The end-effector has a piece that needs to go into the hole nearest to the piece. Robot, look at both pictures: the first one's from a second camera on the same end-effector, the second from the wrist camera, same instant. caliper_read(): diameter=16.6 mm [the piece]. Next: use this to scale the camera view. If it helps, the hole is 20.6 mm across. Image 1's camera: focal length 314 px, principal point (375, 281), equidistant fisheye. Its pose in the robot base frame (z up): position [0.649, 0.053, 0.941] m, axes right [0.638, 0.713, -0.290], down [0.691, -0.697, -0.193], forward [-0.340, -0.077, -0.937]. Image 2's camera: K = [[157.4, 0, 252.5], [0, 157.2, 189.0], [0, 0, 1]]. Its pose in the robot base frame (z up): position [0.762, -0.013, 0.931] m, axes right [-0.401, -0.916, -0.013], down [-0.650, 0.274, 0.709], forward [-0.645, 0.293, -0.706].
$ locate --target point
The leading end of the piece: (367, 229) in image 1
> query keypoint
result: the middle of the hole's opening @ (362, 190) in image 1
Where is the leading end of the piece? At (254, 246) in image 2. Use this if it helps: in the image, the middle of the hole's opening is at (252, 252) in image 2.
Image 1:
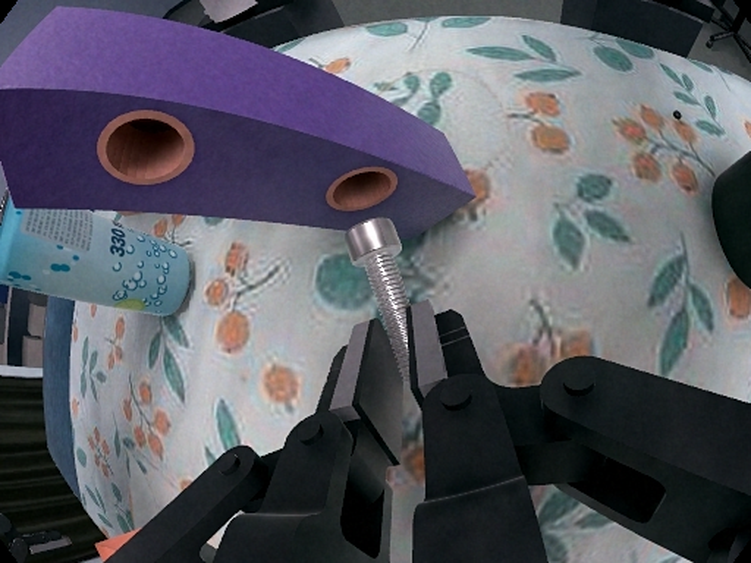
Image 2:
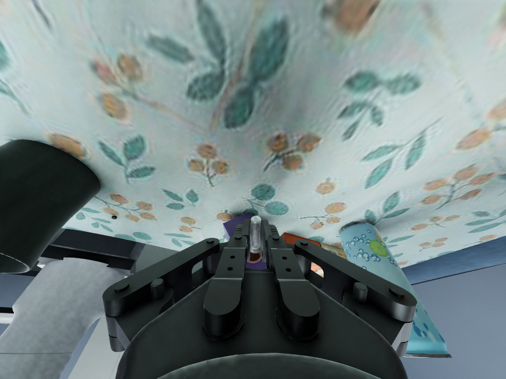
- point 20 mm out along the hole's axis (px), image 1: (378, 241)
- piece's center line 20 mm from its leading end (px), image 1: (387, 286)
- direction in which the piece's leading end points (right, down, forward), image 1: [-0.31, -0.93, 0.21]
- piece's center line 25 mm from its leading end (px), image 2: (255, 234)
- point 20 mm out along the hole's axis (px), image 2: (253, 244)
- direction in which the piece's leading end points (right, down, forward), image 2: [-0.01, 0.76, 0.65]
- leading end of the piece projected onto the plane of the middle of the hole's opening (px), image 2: (254, 252)
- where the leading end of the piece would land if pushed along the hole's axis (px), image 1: (356, 193)

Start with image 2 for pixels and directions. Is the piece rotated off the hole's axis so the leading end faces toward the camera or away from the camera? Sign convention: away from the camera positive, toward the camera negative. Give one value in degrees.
-4

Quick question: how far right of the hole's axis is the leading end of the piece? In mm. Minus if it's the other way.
2

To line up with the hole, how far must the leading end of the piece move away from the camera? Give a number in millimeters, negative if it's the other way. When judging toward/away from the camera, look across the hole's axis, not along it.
0

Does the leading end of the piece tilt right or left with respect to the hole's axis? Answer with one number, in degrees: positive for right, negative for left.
1
